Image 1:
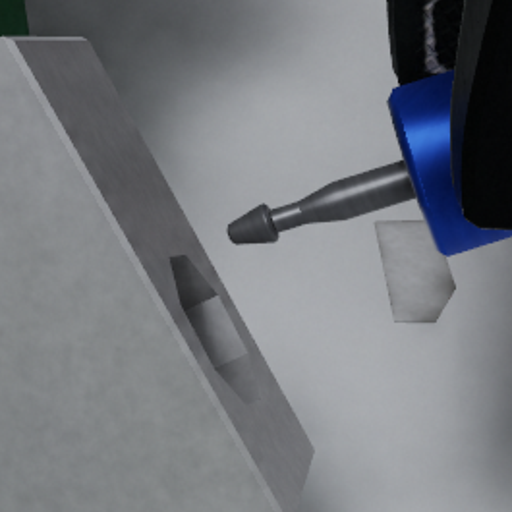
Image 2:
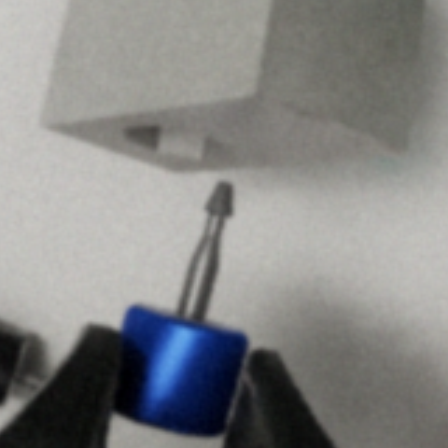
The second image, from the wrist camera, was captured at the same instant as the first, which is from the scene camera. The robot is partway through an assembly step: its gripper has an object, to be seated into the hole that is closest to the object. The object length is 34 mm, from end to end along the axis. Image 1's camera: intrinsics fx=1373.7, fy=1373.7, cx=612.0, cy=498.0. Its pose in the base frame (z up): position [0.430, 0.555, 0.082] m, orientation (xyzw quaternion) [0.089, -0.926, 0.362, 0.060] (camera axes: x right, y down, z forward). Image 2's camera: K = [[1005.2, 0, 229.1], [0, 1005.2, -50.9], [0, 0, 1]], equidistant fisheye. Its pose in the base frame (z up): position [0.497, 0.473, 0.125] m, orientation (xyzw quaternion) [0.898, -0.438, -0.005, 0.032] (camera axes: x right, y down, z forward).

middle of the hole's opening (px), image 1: [216, 330]
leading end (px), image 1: [229, 235]
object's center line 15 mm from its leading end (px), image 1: [371, 191]
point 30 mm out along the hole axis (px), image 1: [485, 203]
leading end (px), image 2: [226, 182]
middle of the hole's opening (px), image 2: [179, 143]
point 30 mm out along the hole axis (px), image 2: [139, 349]
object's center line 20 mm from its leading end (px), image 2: [188, 321]
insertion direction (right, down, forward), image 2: [0.17, -0.90, 0.40]
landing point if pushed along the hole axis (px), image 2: [232, 147]
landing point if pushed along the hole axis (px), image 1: [184, 256]
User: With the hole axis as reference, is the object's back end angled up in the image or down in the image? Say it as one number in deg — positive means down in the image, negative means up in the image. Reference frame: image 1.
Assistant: 8
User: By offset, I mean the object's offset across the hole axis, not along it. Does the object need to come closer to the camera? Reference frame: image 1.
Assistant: Yes.
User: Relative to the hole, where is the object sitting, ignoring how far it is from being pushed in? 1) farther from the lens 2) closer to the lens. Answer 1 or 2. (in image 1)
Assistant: 1
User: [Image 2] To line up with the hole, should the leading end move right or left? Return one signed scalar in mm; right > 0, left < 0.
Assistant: -7.5
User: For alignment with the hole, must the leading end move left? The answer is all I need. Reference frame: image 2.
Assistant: yes
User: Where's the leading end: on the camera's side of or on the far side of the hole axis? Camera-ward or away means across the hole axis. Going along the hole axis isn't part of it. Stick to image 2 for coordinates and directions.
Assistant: camera's side
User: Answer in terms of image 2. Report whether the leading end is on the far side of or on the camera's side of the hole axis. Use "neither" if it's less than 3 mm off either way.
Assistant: camera's side
